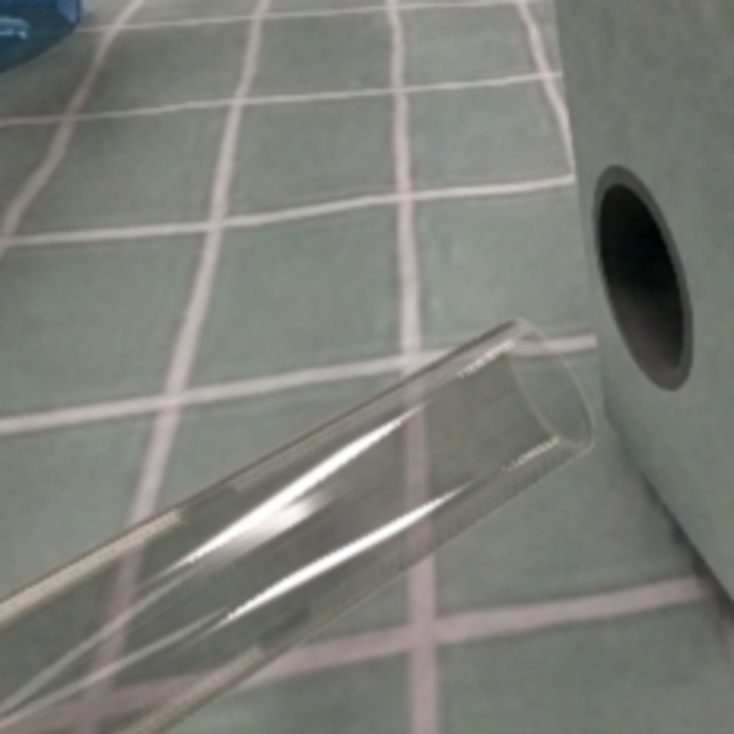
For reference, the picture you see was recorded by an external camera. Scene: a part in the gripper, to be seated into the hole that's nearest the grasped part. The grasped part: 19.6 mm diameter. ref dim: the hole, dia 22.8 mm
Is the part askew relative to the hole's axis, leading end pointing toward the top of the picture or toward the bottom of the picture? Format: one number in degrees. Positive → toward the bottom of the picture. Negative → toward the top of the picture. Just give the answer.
-12
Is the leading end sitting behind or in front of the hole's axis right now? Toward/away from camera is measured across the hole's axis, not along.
behind
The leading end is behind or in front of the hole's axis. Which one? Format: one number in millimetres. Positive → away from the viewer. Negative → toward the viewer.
9.4
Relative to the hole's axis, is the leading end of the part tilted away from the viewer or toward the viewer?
away
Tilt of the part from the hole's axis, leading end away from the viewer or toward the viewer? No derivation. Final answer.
away
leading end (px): (549, 384)
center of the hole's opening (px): (637, 281)
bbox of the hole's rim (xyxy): [598, 183, 684, 374]
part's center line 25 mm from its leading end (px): (368, 494)
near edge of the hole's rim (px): (673, 264)
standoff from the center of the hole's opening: 11.8 mm
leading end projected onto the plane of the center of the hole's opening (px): (633, 357)
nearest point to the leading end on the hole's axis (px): (542, 309)
